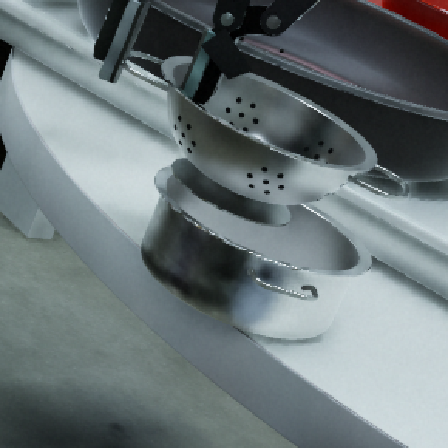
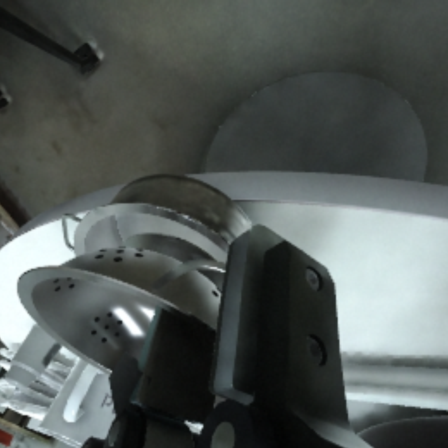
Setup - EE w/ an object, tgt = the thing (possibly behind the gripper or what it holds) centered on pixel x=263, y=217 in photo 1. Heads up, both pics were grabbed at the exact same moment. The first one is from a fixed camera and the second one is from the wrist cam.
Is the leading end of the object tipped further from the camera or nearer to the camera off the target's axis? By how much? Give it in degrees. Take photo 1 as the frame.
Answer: 0 degrees

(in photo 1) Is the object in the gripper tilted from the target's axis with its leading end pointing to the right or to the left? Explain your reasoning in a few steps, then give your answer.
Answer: Leading end at (230, 192)
30 mm back along its center line: (260, 132)
If it were straight, that would be at (256, 130)
The difference has a component of 3.9 px to the right
At about 2.35 px/mm, that's 3.9 / 2.35 = 1.7 mm
Its tail end leans asin(1.7 / 30) = 3° that way, so its leading end points to the left
Final answer: Left
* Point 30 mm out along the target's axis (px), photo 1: (289, 155)
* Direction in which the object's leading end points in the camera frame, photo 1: [-0.38, 0.86, 0.33]
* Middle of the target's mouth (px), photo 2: (161, 284)
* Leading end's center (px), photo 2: (174, 278)
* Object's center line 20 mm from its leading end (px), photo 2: (156, 313)
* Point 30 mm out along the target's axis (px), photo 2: (137, 333)
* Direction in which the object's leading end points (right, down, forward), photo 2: [0.35, -0.75, 0.56]
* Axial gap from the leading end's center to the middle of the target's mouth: 4.8 mm
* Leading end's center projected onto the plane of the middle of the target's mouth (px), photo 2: (177, 271)
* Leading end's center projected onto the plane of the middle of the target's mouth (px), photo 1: (226, 202)

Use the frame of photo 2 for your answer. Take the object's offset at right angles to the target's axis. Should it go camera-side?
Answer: No.
